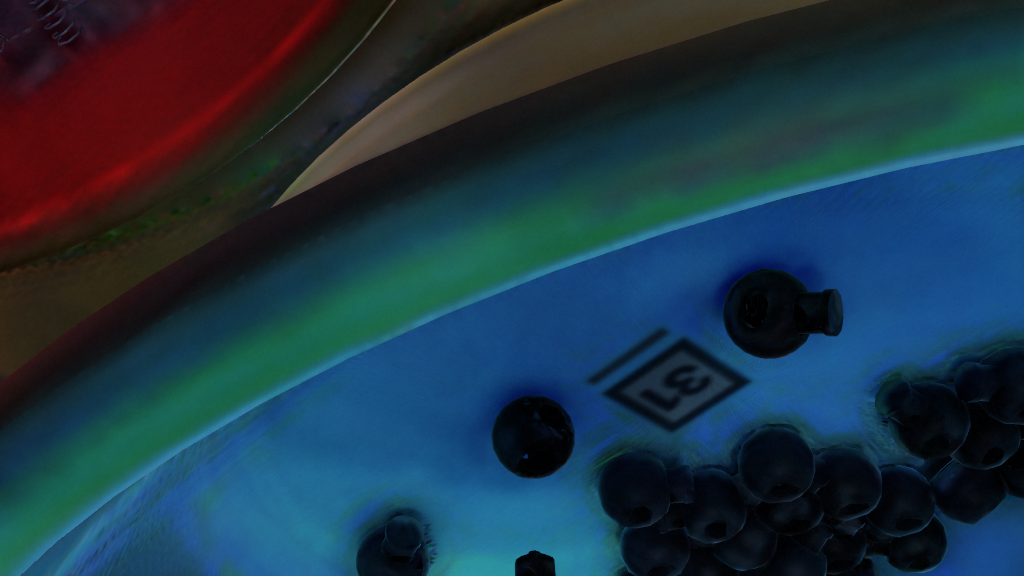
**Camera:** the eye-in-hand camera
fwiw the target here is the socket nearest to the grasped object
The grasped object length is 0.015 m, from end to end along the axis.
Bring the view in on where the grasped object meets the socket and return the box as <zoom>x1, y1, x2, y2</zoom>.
<zoom>410, 356, 630, 576</zoom>
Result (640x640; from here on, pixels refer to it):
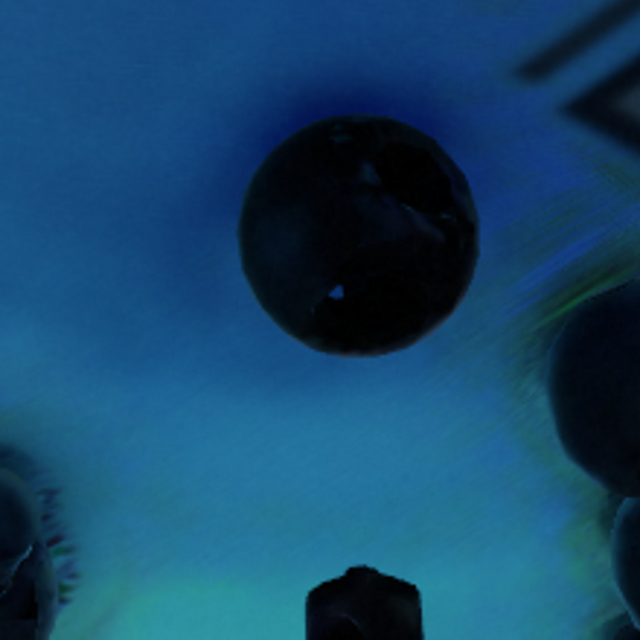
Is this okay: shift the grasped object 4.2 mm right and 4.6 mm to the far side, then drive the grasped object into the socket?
No. That move goes the wrong way. Swing the grasped object's tail end 6° right and 3° to the near side, pivoting on its leading end. Move the grasped object 4.2 mm right and 4.6 mm to the near side. Then slide it straight in.
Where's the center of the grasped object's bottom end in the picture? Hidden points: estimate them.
(361, 573)
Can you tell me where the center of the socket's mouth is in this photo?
(372, 312)
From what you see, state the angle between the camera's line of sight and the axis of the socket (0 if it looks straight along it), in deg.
56°
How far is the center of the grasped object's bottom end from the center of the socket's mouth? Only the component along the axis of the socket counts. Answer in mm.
18.3 mm
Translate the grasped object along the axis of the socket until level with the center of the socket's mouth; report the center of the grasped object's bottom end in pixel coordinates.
(323, 356)
